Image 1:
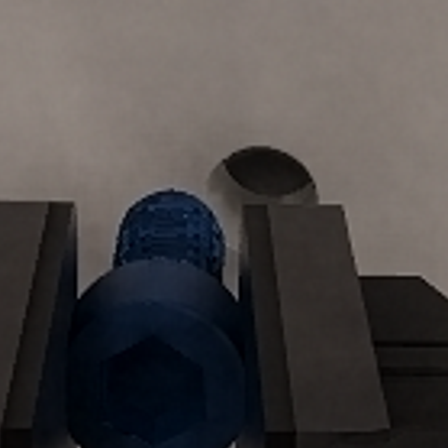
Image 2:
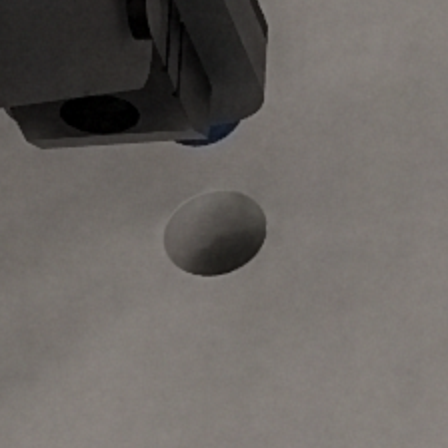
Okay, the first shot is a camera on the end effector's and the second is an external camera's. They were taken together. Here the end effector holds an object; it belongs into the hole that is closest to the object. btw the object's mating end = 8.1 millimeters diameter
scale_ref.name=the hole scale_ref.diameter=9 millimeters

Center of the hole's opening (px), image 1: (260,202)
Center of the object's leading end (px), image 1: (171,241)
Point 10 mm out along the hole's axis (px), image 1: (251,246)
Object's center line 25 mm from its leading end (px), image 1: (155,373)
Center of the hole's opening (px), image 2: (214,231)
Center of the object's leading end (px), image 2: (198,109)
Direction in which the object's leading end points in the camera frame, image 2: [0.16, 0.46, 0.87]
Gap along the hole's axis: 9.8 mm
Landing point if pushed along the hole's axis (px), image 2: (219,174)
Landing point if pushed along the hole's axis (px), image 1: (184,198)
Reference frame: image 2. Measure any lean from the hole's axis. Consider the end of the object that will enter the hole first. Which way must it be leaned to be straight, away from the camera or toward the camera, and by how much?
Toward the camera, 3.6°
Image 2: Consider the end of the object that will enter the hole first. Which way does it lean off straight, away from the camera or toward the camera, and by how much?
Away from the camera, 3.6°
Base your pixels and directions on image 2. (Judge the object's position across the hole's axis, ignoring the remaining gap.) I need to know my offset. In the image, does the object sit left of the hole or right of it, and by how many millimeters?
Right of it, 2.0 mm
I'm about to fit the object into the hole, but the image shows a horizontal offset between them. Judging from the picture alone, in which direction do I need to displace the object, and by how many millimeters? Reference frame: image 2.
Left, 2.0 mm.
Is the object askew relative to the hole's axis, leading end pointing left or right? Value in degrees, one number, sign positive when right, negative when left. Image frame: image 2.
1.0
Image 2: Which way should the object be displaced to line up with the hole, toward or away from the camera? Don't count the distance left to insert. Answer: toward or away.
toward
